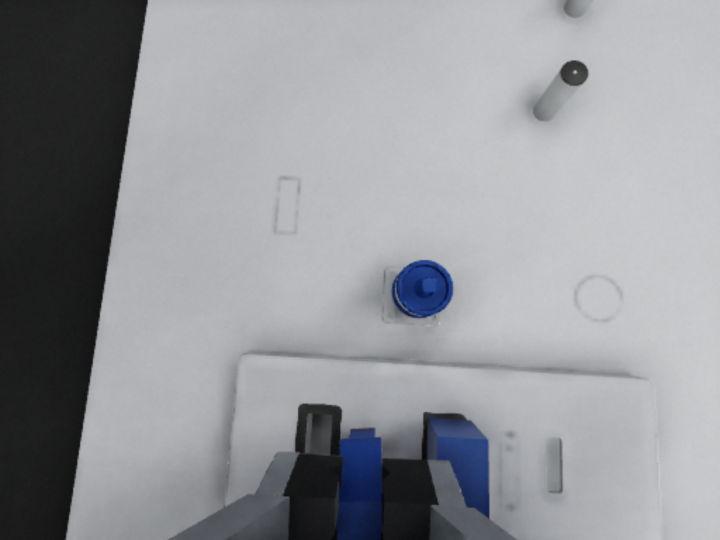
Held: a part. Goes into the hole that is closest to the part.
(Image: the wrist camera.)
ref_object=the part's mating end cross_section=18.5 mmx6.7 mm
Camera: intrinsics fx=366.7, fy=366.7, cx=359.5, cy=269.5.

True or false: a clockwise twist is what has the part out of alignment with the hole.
False
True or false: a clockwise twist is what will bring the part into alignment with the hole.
True
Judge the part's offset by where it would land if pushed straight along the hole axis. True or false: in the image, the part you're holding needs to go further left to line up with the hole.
True
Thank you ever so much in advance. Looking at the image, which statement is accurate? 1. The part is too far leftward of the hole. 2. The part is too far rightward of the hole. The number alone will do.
2
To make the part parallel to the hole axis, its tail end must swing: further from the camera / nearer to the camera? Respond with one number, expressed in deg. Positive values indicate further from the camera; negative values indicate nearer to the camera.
-5
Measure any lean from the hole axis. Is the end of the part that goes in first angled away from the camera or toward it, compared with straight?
toward
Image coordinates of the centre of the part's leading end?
[364, 463]
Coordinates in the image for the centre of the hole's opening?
[317, 450]
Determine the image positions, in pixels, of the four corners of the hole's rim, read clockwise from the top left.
[306, 412], [332, 414], [328, 488], [301, 486]
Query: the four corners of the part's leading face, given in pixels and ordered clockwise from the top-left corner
[350, 428], [375, 427], [379, 498], [353, 499]
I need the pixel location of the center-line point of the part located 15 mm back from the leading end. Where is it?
[362, 495]
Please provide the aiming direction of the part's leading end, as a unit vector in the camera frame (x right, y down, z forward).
[0.05, 0.05, 1.00]
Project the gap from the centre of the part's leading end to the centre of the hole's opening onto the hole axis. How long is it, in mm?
3.6 mm
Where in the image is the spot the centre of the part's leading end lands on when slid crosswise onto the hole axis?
[315, 454]
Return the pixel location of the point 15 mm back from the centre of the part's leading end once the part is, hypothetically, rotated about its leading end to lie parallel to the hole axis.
[362, 488]
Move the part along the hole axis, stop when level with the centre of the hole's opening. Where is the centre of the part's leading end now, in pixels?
[365, 458]
